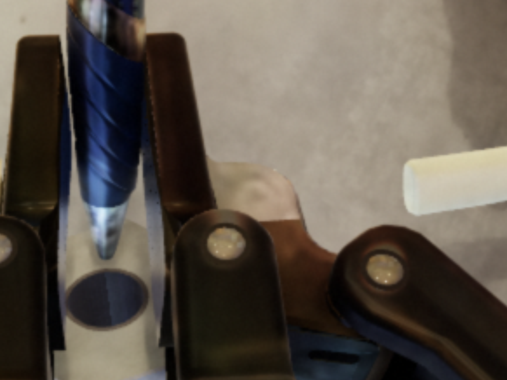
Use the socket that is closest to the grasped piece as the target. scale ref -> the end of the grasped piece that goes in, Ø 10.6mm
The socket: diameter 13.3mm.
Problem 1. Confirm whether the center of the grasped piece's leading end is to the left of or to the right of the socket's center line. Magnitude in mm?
right, 1.1 mm
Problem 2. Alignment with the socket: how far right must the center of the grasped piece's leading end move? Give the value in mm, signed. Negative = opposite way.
-1.1
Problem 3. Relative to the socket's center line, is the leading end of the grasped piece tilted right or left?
left
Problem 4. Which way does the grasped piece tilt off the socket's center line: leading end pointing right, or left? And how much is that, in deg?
left, 6°
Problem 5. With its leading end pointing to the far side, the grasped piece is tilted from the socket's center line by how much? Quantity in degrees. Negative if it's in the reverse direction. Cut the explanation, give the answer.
1
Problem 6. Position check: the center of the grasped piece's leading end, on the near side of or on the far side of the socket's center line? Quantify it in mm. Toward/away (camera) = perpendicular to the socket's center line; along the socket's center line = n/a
far side, 7.0 mm
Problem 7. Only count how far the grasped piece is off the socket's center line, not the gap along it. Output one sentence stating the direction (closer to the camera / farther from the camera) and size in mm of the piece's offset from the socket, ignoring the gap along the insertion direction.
The piece is 7.0 mm farther from the camera.
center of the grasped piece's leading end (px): [105, 254]
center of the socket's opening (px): [105, 298]
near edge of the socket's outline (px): [109, 326]
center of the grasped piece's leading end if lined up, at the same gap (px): [103, 282]
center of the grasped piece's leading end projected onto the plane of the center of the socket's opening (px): [108, 270]
